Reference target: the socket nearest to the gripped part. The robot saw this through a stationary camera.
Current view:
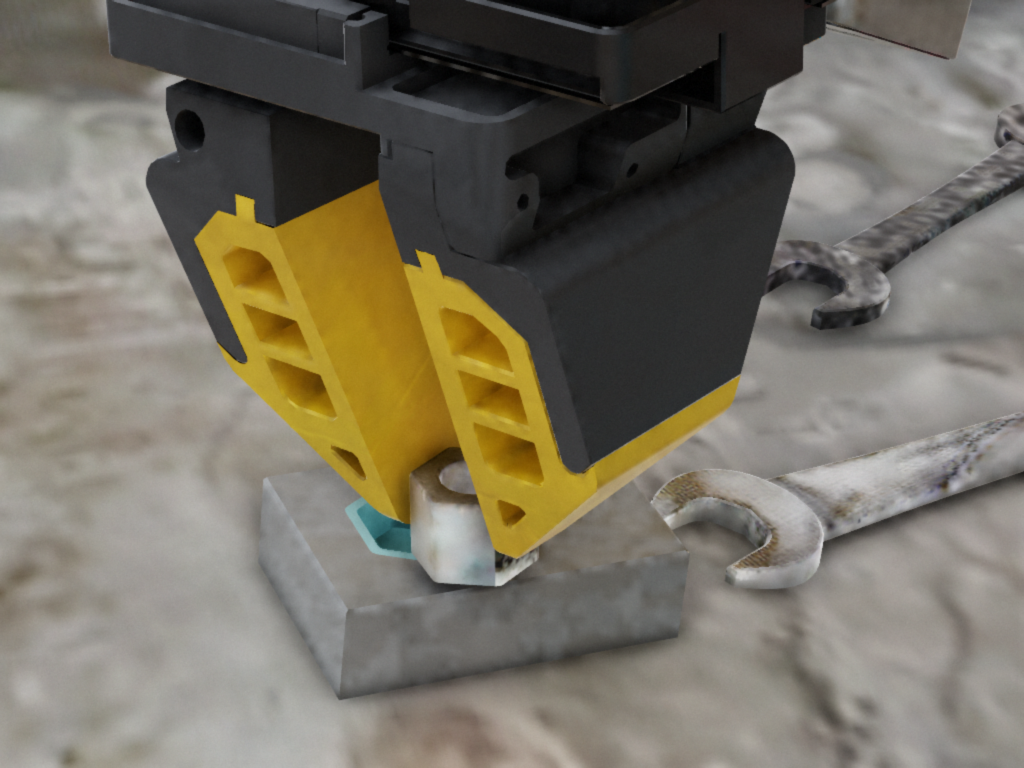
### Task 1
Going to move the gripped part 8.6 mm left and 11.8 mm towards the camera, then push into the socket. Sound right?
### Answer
No. That move goes the wrong way. Swing the gripped part's back end 5.7° right and 3.2° towards the camera, pivoting on its leading end. Shift the gripped part 8.6 mm left and 11.8 mm away from the camera. Then push it straight in.

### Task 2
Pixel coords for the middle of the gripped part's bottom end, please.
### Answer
(474, 554)

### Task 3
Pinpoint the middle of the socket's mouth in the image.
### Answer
(422, 520)

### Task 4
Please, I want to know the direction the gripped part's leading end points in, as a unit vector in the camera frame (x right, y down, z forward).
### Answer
[0.00, 0.87, 0.49]

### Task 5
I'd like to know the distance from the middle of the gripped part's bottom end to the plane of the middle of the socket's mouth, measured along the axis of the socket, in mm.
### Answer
2.9

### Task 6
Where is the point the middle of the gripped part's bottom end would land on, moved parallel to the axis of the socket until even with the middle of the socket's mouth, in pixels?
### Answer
(473, 569)

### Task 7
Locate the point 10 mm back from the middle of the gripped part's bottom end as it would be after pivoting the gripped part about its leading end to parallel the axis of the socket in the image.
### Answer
(480, 500)

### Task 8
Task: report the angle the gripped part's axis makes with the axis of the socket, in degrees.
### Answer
6.5
